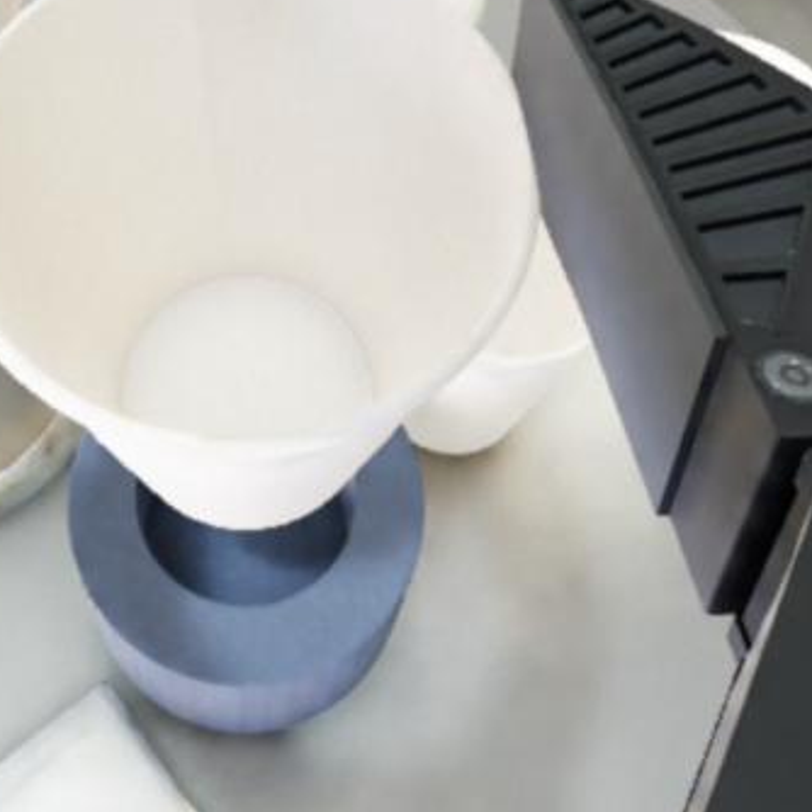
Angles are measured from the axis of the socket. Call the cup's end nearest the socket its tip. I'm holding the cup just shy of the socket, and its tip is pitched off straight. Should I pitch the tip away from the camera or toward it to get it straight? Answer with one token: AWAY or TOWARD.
TOWARD

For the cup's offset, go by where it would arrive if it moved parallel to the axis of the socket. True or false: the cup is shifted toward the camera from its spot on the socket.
True

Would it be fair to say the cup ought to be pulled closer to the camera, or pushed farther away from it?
pushed

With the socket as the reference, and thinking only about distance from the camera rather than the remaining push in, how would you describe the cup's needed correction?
Further from the camera
